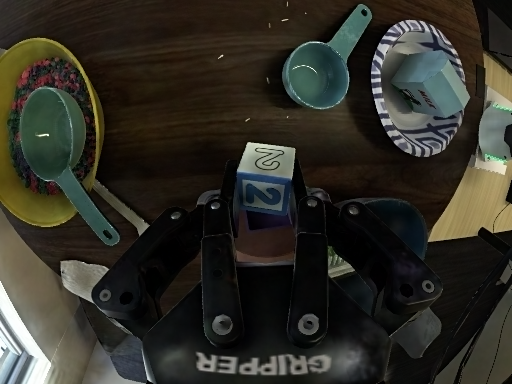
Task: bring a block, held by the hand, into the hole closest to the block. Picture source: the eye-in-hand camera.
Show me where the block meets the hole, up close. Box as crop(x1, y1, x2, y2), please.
crop(170, 100, 330, 260)
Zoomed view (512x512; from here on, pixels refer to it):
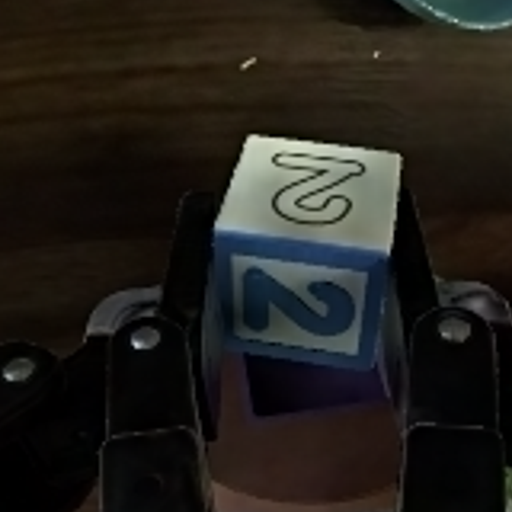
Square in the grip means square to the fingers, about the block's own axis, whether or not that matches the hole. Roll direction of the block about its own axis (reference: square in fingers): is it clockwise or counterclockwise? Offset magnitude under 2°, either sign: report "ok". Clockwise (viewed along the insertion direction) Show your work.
Across its leading end, its midline runs from (234, 295) to (380, 315)
Square in the fingers, that would run from (232, 304) to (380, 306)
So it's rolled about 10° clockwise
=> clockwise
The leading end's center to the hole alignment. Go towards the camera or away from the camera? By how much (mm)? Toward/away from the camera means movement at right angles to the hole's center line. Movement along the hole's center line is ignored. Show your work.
Leading end at (306, 305), hole at (314, 351)
Gap along the axis ≈ 20.0 mm
Pushed straight in, it lands at (309, 370)
Its miss has a component of 18.5 px towards the camera
Scale that way ≈ 3.3 px/mm
Offset = 18.5 / 3.3 = 5.6 mm
=> away, 5.6 mm
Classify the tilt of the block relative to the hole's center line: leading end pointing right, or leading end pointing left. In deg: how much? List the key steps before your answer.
Leading end at (306, 305)
30 mm back along its center line: (313, 188)
If it were straight, that would be at (301, 185)
The difference has a component of 11.9 px right
At about 5.57 px/mm, that's 11.9 / 5.57 = 2.1 mm
Its back end leans asin(2.1 / 30) = 4° that way, so its leading end points left
=> left, 4°
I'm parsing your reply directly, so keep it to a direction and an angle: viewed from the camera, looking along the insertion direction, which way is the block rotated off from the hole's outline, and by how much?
clockwise 19°
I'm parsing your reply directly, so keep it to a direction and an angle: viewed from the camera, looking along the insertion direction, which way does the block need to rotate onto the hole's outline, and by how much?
counterclockwise 19°
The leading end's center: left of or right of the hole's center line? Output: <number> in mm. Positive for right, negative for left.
-1.3
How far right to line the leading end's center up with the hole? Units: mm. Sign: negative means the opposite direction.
1.3
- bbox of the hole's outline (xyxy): [236, 292, 400, 419]
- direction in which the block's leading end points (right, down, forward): [-0.01, 0.71, 0.70]
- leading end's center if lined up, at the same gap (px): (312, 287)
